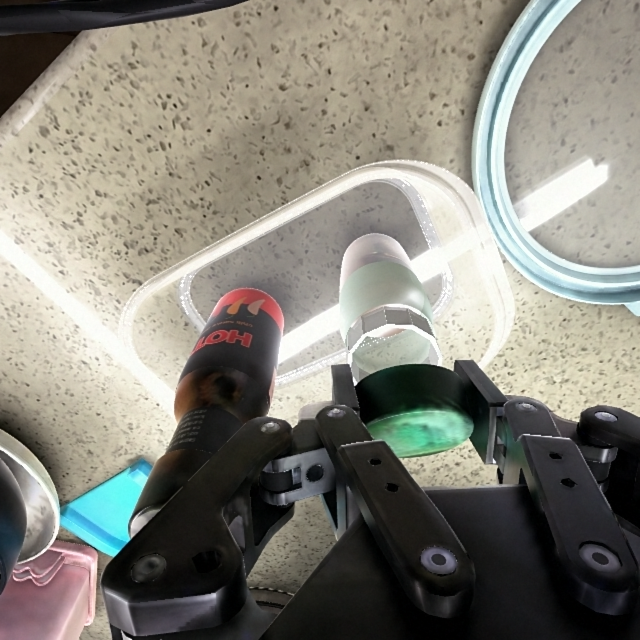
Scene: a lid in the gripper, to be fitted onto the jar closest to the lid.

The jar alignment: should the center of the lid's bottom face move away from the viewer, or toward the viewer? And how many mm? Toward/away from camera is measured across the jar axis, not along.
7.3 mm toward

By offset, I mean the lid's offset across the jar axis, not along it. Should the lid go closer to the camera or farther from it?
Closer

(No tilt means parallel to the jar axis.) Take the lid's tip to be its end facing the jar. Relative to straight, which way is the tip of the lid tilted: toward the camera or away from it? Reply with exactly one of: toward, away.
toward

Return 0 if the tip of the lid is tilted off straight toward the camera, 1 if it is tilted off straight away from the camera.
0

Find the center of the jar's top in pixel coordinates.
(394, 365)

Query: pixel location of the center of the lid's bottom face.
(405, 392)

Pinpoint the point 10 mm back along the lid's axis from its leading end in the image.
(410, 418)

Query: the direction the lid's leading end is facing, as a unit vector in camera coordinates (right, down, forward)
[-0.03, -0.79, 0.62]

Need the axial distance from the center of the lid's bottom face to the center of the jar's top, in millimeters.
8.2

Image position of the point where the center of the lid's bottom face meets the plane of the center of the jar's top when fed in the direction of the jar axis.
(402, 379)
